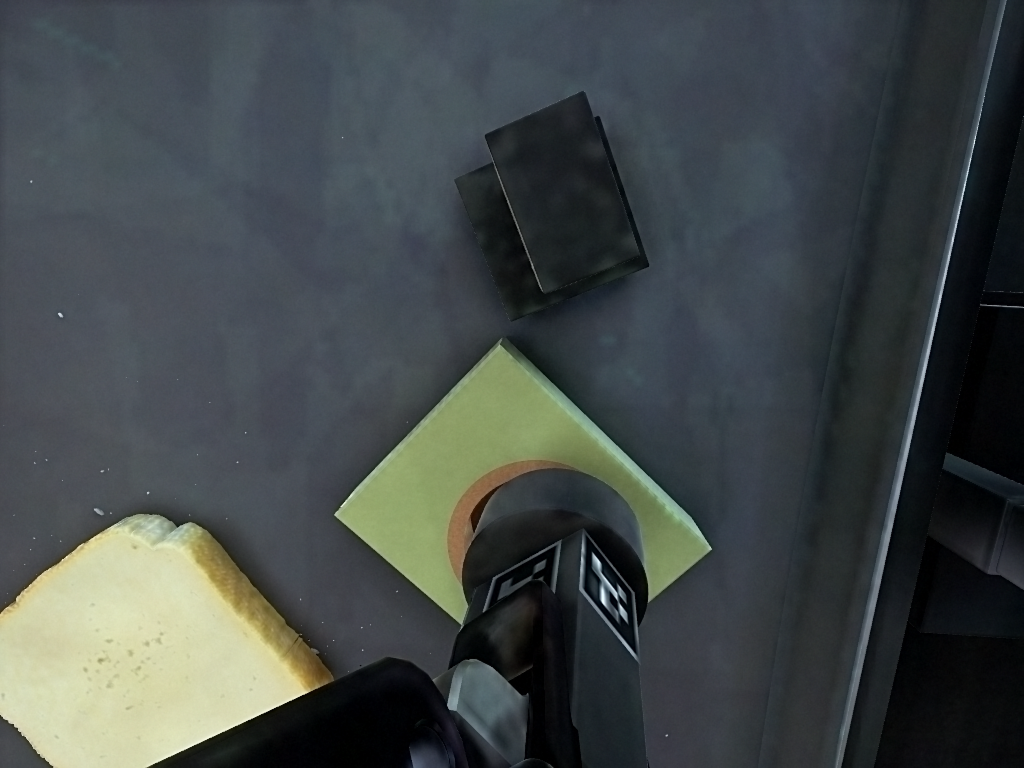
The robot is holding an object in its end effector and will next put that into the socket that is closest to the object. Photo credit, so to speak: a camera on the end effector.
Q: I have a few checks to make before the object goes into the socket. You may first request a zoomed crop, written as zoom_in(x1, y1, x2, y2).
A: zoom_in(340, 260, 770, 690)
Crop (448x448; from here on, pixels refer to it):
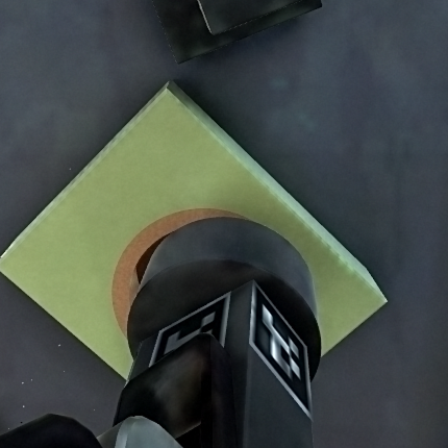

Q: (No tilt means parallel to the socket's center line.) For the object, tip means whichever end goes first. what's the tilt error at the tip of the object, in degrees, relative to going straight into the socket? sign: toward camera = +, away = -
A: +5°

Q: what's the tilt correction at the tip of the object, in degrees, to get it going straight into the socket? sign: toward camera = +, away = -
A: -5°

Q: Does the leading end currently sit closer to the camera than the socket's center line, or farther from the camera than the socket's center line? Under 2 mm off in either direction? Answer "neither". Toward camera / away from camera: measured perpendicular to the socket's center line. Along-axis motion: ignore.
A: closer

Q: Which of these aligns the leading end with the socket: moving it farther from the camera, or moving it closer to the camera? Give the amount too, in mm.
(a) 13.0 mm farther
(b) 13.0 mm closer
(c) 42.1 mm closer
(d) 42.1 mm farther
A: a

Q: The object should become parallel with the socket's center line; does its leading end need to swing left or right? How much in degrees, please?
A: left, 7°

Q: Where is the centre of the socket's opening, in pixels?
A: (204, 296)

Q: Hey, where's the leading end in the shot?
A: (227, 292)

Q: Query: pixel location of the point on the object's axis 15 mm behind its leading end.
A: (222, 332)

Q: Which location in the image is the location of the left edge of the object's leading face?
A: (145, 289)

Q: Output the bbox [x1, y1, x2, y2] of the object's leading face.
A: [145, 215, 314, 362]

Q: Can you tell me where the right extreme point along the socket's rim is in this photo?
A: (281, 293)

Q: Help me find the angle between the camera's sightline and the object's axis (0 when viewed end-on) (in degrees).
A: 35°

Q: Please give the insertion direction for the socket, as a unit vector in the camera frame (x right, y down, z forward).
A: [0.04, -0.21, 0.98]

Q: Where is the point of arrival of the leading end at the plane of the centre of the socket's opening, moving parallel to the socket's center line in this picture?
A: (224, 254)

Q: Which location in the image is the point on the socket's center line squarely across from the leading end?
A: (205, 340)
